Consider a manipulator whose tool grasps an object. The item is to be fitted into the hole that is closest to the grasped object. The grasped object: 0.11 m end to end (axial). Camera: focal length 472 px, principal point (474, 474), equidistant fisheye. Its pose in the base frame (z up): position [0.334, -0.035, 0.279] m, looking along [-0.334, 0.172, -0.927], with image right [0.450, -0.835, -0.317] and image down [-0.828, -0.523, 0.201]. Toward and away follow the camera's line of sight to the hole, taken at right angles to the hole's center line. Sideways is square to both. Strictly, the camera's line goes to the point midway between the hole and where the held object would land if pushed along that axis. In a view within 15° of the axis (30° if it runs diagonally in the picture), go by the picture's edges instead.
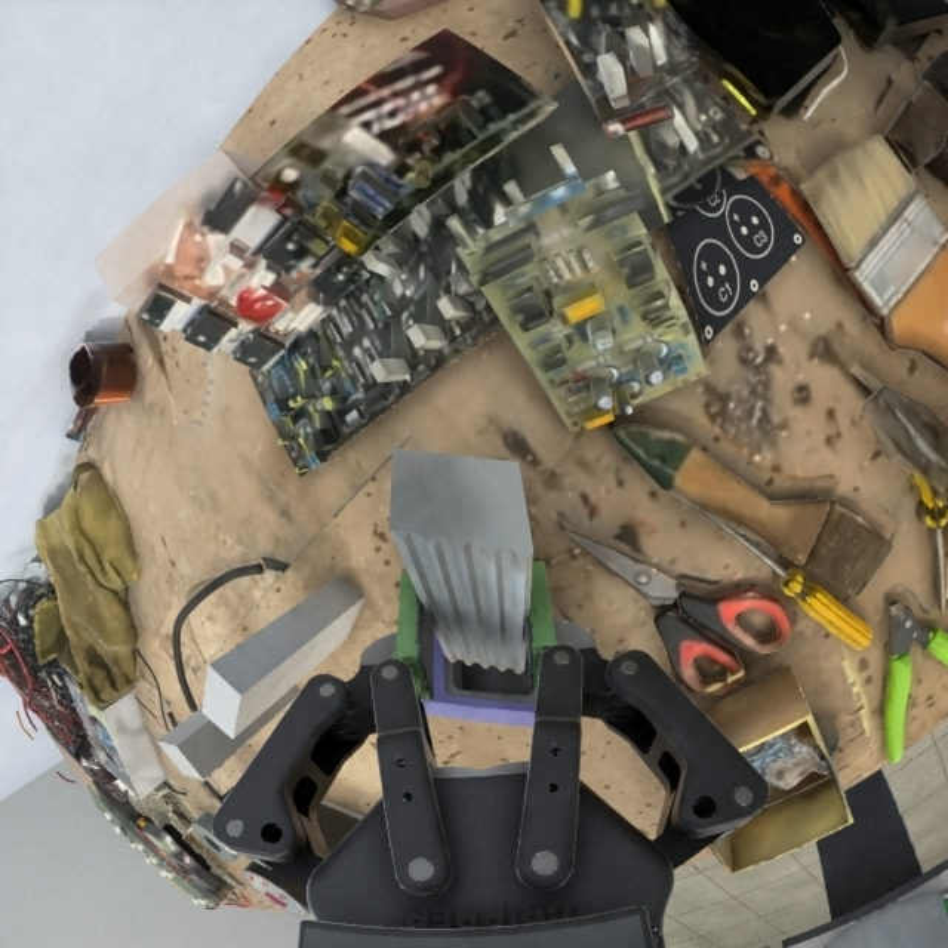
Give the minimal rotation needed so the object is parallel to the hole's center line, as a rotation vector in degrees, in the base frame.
[-10, 2, 11]

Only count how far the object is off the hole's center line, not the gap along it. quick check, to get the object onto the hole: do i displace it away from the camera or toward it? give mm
toward the camera, 9.4 mm

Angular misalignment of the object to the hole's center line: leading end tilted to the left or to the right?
Left

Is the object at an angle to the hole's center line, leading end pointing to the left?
Yes

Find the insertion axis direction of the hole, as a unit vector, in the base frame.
[-0.69, -0.50, -0.52]

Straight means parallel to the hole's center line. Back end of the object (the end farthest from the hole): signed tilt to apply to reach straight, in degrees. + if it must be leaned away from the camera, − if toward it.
15°

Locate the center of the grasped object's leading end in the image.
(481, 638)

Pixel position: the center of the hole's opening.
(489, 663)

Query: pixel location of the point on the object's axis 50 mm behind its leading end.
(473, 594)

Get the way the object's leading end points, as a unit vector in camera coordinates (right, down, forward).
[0.08, 0.62, 0.78]

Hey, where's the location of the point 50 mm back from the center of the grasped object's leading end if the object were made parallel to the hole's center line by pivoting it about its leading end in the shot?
(447, 575)

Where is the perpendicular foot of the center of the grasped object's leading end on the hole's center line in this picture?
(484, 656)

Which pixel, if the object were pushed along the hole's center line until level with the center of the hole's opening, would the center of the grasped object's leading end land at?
(486, 645)
